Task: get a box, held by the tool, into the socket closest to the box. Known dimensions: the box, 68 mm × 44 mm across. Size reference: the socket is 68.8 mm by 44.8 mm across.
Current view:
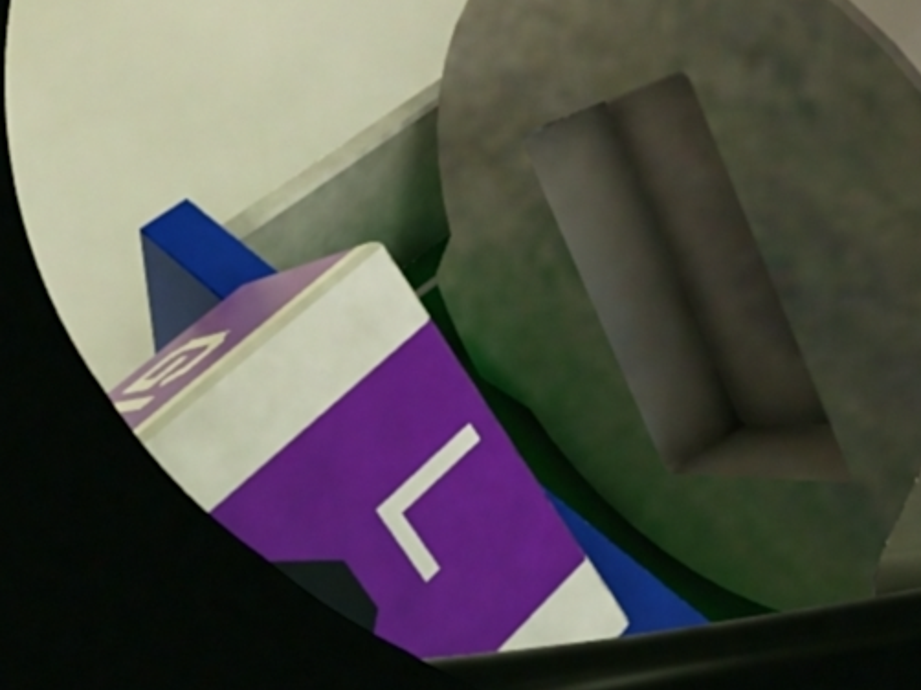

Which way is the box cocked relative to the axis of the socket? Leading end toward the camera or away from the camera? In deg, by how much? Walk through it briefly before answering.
If it were straight, the box would be seen about 66° from end-on
It's seen about 64° from end-on
Its tail end leans 66 - 64 = 2° toward the camera, so its leading end points away from the camera
=> Away, 2°
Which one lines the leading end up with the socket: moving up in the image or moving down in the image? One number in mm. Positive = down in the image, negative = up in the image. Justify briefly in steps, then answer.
Leading end at (428, 442), socket at (674, 296)
Gap along the axis ≈ 52.4 mm
Pushed straight in, it lands at (677, 294)
Its miss has a component of 0.5 px up in the image
Scale that way ≈ 6.03 px/mm
Offset = 0.5 / 6.03 = 0.1 mm
=> 0.1
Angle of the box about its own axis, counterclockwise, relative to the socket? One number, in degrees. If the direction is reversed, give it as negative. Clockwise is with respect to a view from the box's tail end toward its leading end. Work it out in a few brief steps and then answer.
Across its leading end, its midline runs from (306, 261) to (541, 610)
Matched to the socket, that would run from (304, 261) to (542, 610)
So it's rolled about 1° clockwise
=> -1
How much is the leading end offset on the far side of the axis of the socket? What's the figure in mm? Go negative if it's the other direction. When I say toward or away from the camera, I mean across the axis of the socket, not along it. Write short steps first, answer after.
Leading end at (428, 442), socket at (674, 296)
Gap along the axis ≈ 52.4 mm
Pushed straight in, it lands at (677, 294)
Its miss has a component of 2.9 px toward the camera
Scale that way ≈ 3.77 px/mm
Offset = 2.9 / 3.77 = 0.8 mm
=> -0.8
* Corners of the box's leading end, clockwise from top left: (244, 282), (381, 235), (635, 624), (463, 599)
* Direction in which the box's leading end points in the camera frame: [0.71, -0.61, 0.34]
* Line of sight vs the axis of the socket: 54°
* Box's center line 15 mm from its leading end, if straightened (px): (349, 489)
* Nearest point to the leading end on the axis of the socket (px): (426, 444)
